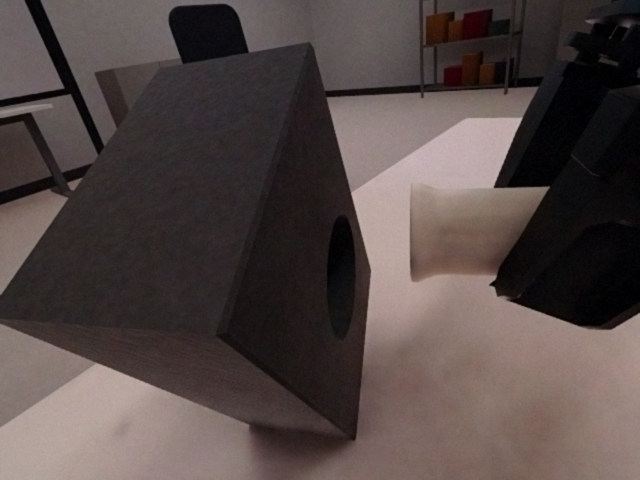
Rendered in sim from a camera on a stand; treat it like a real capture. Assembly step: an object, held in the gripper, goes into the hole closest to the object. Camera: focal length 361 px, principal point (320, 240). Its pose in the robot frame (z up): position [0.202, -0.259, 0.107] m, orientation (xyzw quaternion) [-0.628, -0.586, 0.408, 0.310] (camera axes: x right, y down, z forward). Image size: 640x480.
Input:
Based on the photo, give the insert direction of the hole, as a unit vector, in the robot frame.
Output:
[-0.23, -0.97, 0.00]

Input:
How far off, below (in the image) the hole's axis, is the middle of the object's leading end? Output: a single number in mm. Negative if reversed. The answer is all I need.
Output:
-12.5

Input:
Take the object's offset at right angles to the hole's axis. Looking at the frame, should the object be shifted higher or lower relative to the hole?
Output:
Lower

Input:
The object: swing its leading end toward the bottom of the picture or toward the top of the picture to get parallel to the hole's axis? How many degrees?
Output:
1° down

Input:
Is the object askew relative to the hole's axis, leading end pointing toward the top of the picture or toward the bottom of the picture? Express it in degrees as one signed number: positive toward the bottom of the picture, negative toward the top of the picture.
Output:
-1

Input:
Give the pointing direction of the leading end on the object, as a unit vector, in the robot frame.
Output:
[-0.22, -0.98, 0.02]

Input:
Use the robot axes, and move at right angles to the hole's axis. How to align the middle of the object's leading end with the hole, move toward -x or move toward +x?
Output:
+x

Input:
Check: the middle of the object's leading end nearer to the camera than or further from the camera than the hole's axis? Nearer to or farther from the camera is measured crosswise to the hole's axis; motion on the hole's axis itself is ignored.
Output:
further

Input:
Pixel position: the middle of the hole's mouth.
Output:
(343, 276)

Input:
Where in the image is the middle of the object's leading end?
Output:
(411, 232)

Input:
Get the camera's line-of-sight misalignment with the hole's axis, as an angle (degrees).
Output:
77

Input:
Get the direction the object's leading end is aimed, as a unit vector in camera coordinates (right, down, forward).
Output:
[-0.96, -0.01, 0.27]

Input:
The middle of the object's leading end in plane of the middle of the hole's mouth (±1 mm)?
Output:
no

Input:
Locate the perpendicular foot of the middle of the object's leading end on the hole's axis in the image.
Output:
(408, 277)

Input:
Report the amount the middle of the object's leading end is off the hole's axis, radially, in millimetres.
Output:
20.6
